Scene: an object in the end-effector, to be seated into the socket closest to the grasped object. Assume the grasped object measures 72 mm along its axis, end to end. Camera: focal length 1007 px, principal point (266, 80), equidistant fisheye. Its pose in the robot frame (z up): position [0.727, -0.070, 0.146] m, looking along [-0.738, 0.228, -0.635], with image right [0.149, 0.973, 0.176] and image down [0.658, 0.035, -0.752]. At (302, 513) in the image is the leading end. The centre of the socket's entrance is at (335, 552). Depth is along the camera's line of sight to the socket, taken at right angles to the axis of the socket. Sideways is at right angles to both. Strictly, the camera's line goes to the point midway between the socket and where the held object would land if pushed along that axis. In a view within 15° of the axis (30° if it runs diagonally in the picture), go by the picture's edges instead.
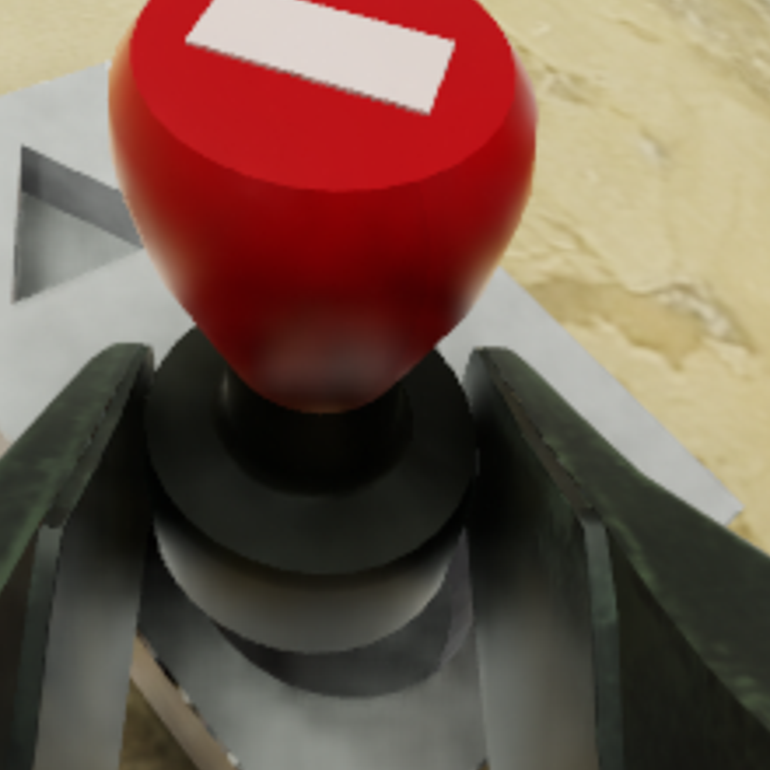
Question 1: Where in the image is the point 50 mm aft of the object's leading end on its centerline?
(301, 251)
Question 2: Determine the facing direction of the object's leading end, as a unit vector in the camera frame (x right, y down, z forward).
[0.03, 0.78, 0.62]
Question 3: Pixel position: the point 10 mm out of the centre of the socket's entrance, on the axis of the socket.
(354, 520)
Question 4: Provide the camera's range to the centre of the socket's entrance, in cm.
13.4 cm
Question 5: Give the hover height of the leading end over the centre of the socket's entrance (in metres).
0.005 m
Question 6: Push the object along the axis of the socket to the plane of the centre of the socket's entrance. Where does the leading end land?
(294, 529)
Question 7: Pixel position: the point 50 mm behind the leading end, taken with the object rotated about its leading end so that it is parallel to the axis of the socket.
(420, 268)
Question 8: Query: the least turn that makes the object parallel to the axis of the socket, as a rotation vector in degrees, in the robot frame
[-12, 3, 0]
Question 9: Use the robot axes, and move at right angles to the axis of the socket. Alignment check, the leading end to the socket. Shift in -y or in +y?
+y
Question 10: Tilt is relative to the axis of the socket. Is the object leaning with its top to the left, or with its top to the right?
Top to the left
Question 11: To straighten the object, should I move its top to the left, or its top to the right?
Top to the right
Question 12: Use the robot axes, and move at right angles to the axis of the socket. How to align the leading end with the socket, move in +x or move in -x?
+x
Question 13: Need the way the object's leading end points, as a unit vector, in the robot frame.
[0.06, 0.20, -0.98]
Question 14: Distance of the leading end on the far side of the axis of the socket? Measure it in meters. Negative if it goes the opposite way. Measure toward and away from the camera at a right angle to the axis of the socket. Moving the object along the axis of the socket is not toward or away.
0.000
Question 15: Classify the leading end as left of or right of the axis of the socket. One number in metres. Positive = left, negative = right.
0.006
